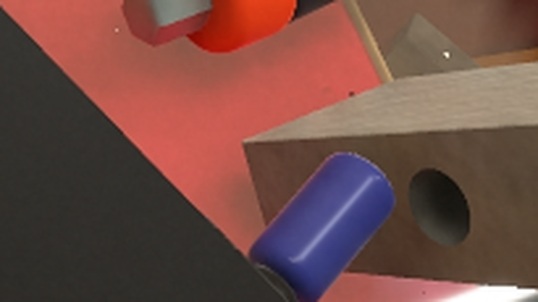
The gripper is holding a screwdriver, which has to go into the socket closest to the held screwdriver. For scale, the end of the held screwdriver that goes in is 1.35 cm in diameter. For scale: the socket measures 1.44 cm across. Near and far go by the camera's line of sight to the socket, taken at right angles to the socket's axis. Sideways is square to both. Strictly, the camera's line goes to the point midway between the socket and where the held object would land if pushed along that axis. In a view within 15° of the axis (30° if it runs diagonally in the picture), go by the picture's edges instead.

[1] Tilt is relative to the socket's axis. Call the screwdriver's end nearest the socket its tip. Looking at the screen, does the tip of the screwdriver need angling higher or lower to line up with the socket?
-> Lower
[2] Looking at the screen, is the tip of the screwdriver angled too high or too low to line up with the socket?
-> Too high
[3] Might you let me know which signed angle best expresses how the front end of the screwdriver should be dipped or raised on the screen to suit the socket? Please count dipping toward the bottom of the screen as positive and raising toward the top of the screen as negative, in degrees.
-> +21.0°
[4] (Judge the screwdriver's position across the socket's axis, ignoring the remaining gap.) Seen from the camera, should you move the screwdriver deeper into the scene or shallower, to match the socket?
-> Deeper
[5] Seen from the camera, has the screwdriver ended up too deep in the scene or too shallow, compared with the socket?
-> Too shallow
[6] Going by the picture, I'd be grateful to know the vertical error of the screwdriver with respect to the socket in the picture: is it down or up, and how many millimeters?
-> Up, 9.8 mm
